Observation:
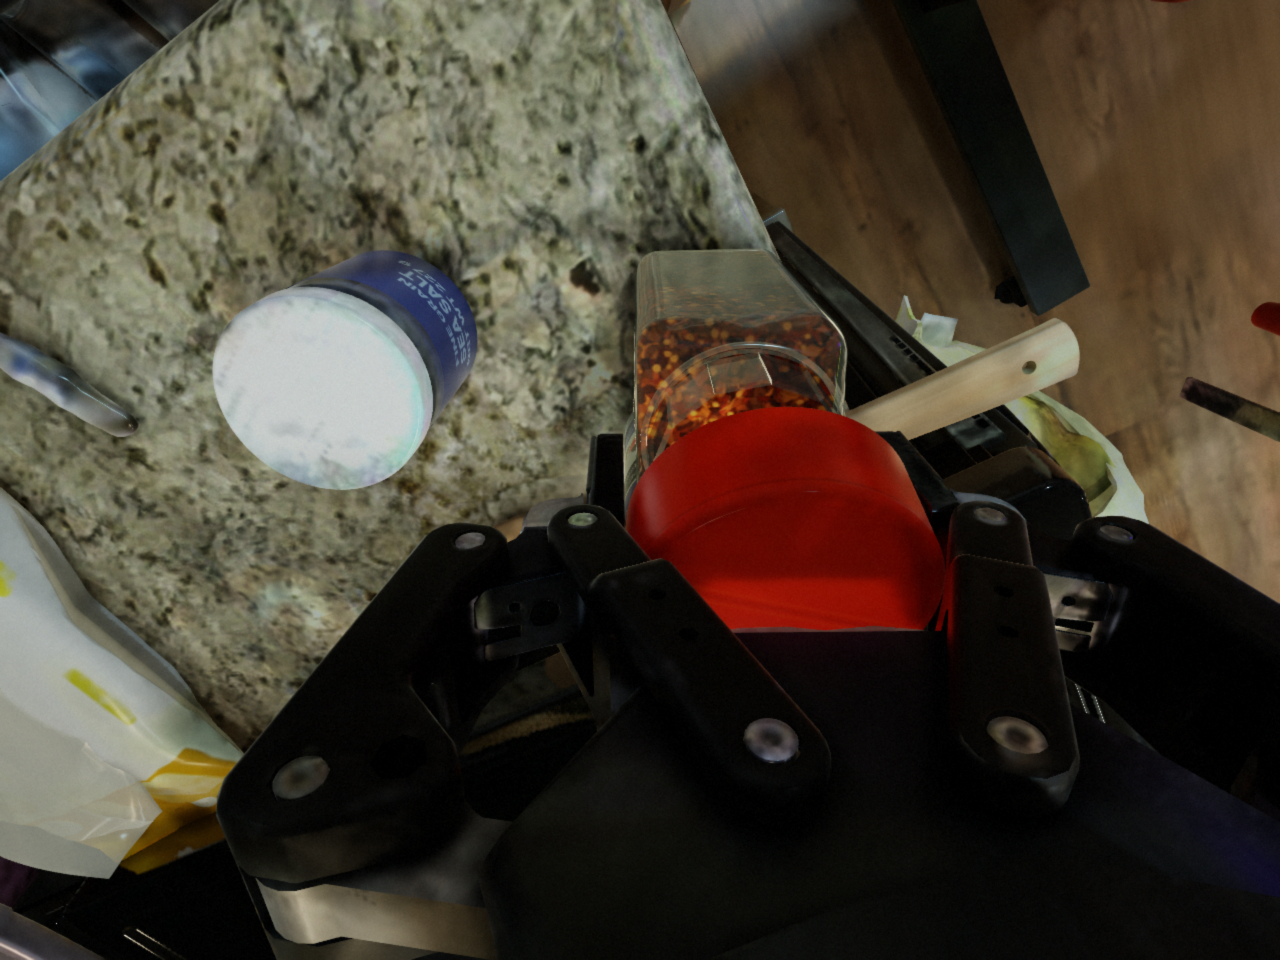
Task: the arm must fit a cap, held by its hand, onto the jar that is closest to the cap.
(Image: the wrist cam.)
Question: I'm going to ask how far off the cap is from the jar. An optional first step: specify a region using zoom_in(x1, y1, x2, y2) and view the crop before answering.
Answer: zoom_in(500, 170, 1060, 730)
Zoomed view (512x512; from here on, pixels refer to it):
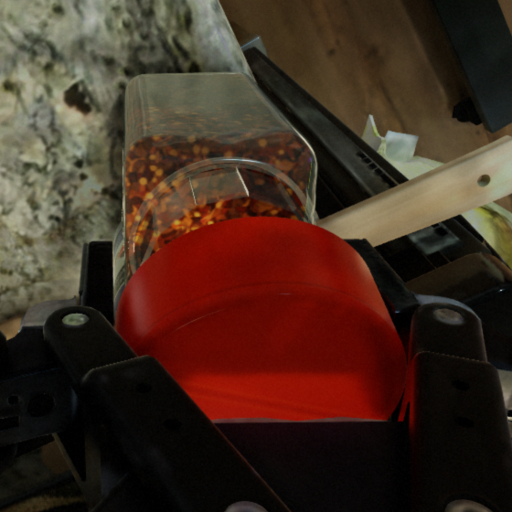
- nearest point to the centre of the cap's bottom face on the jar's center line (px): (250, 342)
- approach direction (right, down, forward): [0.00, -0.48, 0.88]
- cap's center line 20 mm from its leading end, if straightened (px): (260, 377)
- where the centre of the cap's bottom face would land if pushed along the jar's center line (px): (226, 264)
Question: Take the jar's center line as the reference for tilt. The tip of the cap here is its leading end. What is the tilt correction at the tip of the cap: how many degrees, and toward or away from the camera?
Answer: 11° away from the camera
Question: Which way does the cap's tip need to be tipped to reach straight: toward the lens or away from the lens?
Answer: Away from the lens, by 11°.
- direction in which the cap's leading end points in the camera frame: [-0.01, -0.65, 0.76]
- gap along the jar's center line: 28 mm
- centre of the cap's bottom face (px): (243, 322)
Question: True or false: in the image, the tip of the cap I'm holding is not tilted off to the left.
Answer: True
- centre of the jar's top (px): (232, 282)
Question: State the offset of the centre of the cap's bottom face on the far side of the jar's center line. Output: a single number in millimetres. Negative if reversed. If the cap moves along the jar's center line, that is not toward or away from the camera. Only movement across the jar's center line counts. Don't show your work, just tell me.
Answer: -6
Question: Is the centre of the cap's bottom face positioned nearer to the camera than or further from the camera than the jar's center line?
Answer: nearer
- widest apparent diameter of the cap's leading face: 263 px
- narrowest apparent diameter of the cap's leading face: 185 px
